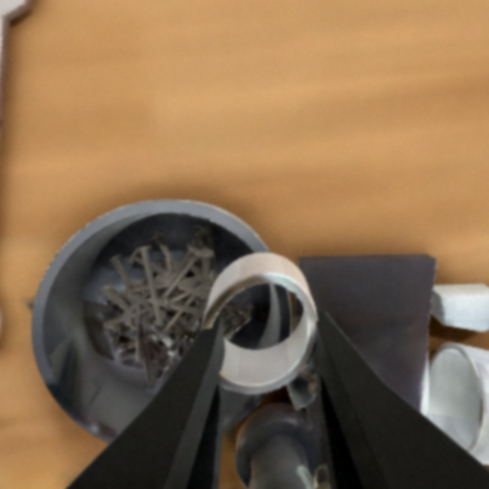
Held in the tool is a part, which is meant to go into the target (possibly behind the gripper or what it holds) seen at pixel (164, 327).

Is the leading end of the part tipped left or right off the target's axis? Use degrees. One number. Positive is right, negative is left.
0
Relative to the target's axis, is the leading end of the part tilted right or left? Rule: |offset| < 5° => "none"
none
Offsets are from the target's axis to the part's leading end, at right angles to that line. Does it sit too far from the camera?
No.
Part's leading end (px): (259, 303)
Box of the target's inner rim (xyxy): [43, 213, 279, 441]
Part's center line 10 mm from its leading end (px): (259, 318)
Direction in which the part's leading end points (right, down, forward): [-0.10, -0.04, 0.99]
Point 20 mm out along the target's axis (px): (145, 361)
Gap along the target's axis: 10.5 mm
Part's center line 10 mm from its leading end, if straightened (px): (259, 317)
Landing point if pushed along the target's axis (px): (259, 290)
